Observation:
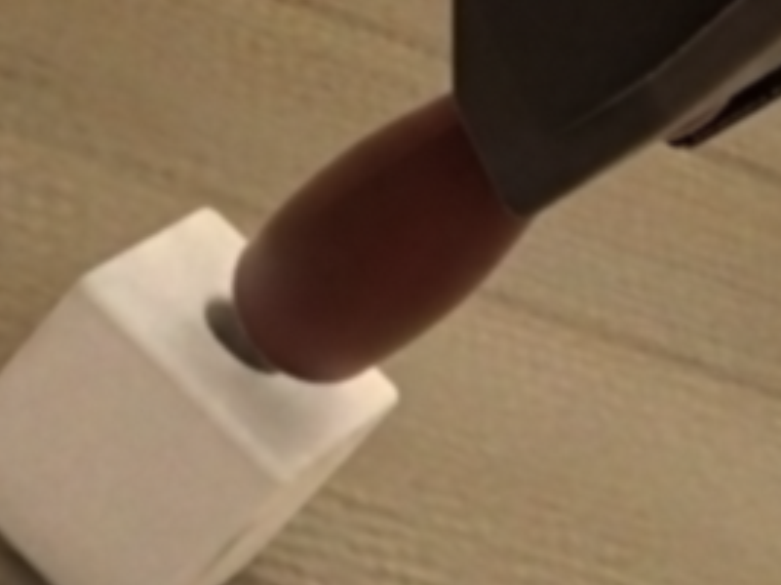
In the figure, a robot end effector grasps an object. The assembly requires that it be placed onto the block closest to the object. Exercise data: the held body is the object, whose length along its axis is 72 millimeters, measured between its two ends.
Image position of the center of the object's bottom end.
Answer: (307, 305)

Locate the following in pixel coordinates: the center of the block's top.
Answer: (250, 334)

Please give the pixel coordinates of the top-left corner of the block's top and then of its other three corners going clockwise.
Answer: (80, 270), (210, 199), (406, 392), (294, 482)

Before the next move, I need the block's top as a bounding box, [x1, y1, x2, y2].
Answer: [80, 199, 406, 482]

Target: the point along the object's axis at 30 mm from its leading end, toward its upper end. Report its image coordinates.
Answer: (455, 188)

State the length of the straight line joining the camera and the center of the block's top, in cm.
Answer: 30.6 cm

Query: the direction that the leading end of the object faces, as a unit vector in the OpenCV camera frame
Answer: [-0.50, 0.37, 0.79]

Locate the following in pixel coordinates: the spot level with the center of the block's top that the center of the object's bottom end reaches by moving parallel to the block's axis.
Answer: (264, 353)

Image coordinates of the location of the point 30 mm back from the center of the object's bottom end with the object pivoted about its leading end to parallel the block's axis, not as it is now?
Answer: (493, 95)

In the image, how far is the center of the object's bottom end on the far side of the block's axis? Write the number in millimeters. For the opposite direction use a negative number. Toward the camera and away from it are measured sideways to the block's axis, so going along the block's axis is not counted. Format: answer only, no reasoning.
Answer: -1.2

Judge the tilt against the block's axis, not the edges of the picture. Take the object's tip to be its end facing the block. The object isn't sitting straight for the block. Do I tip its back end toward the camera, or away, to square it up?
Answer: Away

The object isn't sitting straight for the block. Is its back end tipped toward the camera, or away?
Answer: Toward
